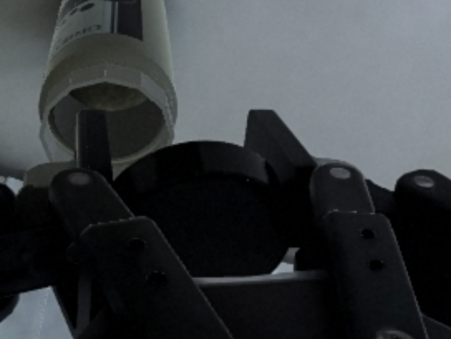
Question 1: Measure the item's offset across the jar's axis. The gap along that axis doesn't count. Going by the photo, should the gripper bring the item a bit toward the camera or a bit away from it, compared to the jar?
A bit away from the camera, 1.2 mm.

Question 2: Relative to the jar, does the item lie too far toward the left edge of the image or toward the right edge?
It lies too far toward the right edge.

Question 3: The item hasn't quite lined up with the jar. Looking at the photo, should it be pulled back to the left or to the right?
It should be pulled back to the left.

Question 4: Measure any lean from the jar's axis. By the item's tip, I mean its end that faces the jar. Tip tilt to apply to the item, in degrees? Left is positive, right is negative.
-5°

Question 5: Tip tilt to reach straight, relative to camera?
2° away from the camera.

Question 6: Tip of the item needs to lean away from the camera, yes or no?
Yes
